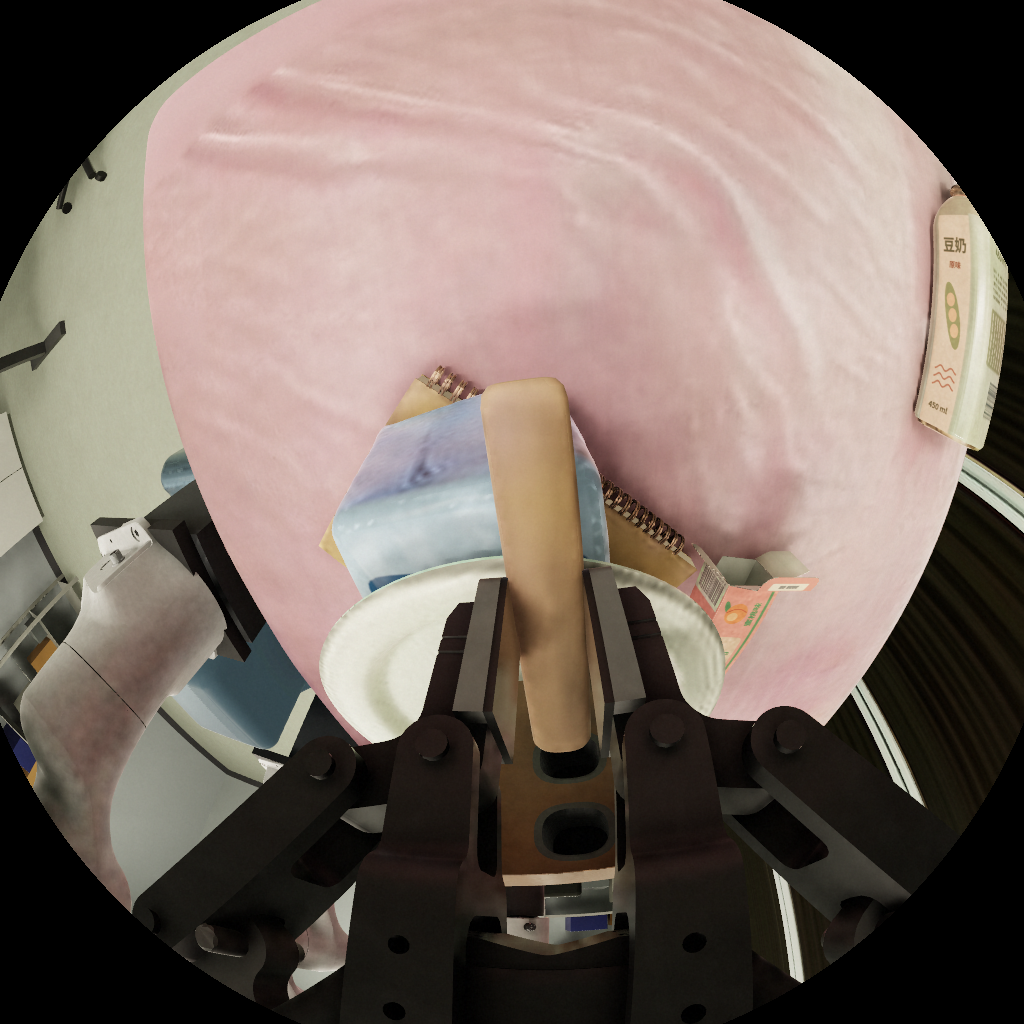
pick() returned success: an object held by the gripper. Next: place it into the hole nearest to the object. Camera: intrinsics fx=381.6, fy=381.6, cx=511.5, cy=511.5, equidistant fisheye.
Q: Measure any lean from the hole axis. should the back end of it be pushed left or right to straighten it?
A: left
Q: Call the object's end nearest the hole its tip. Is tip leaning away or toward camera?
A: toward
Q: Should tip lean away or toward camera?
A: away
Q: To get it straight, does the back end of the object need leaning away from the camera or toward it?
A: Toward the camera
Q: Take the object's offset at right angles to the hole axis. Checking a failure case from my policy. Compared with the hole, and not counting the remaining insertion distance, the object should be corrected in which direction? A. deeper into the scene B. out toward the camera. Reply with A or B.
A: A
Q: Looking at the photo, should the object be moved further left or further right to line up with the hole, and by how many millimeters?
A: Further right, 0.7 mm
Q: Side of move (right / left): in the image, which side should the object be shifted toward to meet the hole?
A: Right
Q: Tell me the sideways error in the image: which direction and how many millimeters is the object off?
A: Left, 0.7 mm
